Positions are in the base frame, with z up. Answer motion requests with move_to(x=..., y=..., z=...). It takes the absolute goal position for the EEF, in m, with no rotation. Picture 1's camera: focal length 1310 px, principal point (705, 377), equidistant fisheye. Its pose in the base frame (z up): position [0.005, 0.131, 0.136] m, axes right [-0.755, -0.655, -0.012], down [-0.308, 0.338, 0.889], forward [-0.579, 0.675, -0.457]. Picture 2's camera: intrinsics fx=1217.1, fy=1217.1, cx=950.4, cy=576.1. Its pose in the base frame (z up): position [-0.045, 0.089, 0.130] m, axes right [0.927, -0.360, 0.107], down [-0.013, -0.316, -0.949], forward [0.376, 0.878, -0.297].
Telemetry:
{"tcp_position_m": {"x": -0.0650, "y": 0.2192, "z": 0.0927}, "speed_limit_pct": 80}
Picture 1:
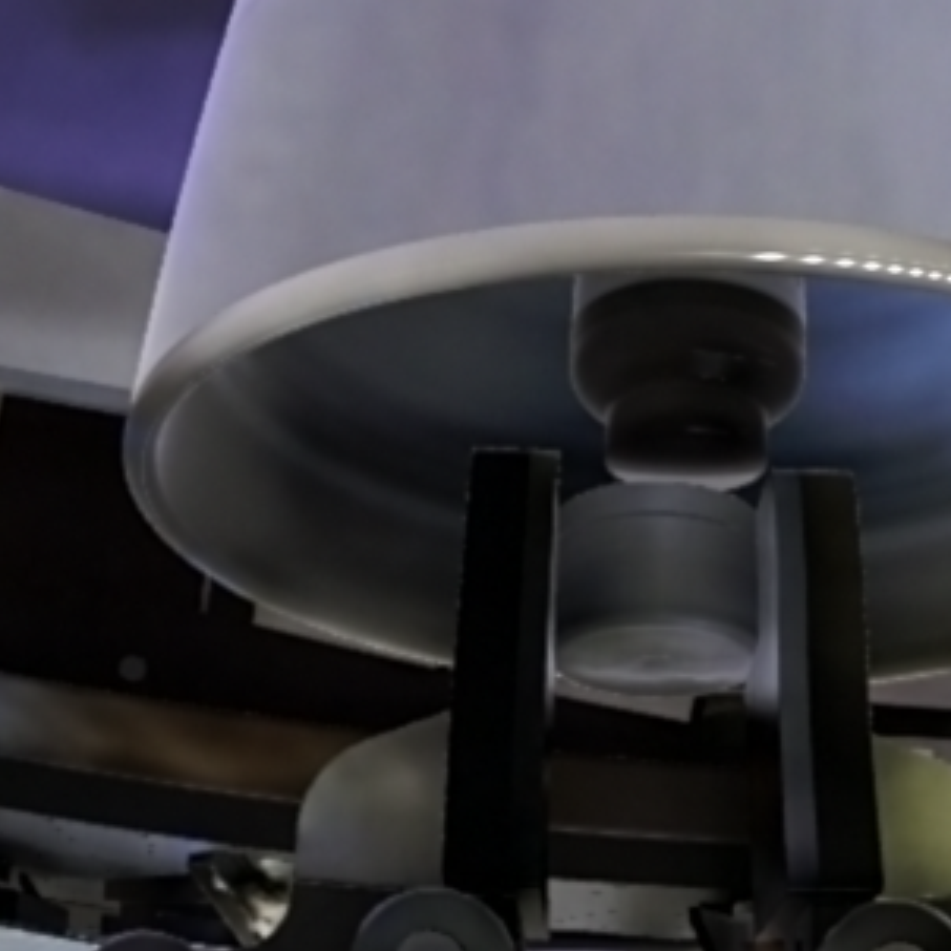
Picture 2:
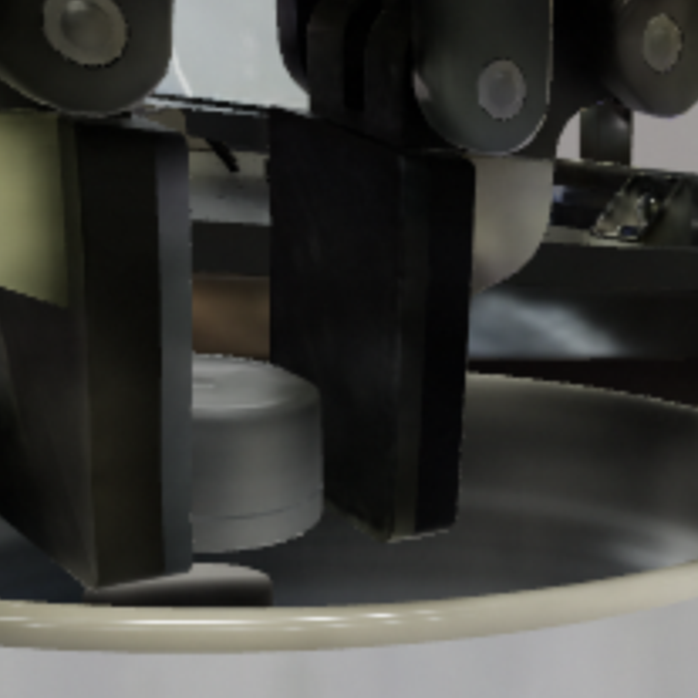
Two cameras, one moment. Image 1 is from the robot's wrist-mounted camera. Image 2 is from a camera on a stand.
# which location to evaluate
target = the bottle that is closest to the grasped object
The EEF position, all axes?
{"x": -0.0650, "y": 0.2192, "z": 0.0927}
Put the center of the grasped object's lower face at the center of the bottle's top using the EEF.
move_to(x=-0.0669, y=0.2174, z=0.0853)
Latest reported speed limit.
80%
